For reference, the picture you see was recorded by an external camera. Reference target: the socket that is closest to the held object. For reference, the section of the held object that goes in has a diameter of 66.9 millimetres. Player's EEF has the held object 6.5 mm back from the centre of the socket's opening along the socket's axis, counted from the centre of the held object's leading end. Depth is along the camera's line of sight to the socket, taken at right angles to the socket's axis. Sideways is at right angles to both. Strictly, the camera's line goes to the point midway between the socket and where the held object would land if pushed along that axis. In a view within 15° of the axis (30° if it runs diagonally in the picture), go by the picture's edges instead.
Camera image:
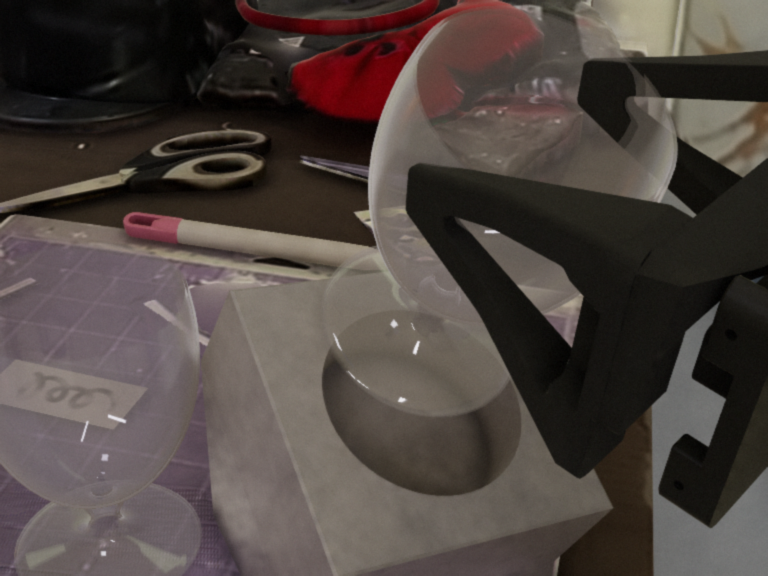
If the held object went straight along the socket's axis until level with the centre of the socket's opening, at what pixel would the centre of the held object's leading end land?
[413, 338]
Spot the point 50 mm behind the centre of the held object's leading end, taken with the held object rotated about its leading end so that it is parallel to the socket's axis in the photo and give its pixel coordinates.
[481, 233]
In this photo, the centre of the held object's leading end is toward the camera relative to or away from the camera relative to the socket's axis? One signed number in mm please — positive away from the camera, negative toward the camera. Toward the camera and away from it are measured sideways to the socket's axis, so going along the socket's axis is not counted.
18.3
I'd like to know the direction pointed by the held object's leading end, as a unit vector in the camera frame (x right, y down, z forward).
[-0.29, 0.56, 0.78]
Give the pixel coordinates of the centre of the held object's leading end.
[420, 327]
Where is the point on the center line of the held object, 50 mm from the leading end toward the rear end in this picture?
[473, 235]
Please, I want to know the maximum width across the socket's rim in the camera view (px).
214 px
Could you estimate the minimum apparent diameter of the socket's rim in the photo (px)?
167 px
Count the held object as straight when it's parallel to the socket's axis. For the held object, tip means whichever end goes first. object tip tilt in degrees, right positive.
1.6
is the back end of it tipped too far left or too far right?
left
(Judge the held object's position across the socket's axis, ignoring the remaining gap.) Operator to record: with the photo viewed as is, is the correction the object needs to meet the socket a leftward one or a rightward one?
Rightward
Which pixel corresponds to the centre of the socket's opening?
[424, 398]
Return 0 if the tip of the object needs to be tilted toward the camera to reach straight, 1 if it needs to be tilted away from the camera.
0
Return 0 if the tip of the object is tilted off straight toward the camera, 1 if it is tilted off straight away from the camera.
1
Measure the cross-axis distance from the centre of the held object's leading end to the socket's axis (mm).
22.9 mm
